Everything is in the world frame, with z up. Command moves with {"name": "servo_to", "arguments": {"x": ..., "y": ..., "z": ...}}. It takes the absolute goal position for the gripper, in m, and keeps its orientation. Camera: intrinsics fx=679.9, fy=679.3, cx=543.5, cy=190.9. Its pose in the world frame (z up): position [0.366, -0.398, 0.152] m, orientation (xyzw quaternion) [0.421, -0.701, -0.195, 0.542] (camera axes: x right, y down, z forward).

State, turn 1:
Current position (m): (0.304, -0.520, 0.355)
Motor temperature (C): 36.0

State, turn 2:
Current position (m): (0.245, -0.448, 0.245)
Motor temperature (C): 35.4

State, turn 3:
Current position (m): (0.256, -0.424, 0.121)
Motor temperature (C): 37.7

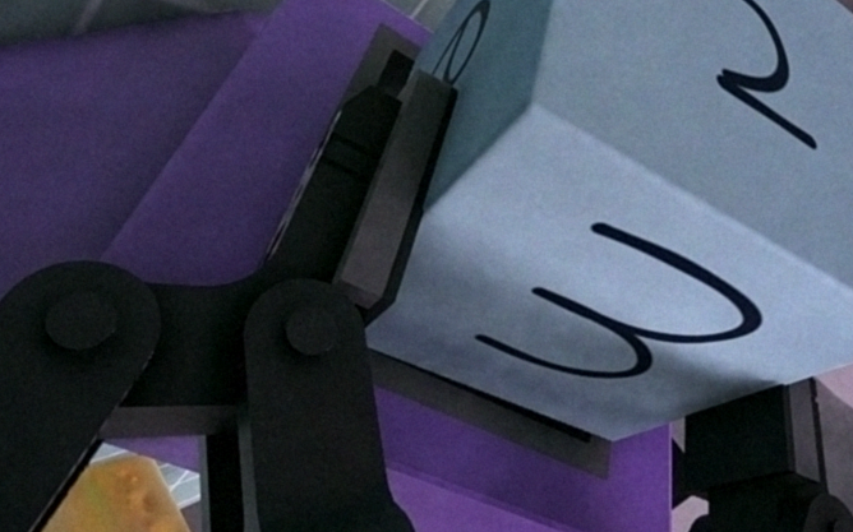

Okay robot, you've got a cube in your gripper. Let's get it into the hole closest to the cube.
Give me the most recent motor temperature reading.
37.7 C
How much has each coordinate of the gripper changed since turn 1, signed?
(-0.048, 0.096, -0.234)
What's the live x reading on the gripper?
0.256 m
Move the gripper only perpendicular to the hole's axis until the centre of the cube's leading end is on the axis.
{"name": "servo_to", "arguments": {"x": 0.258, "y": -0.423, "z": 0.117}}
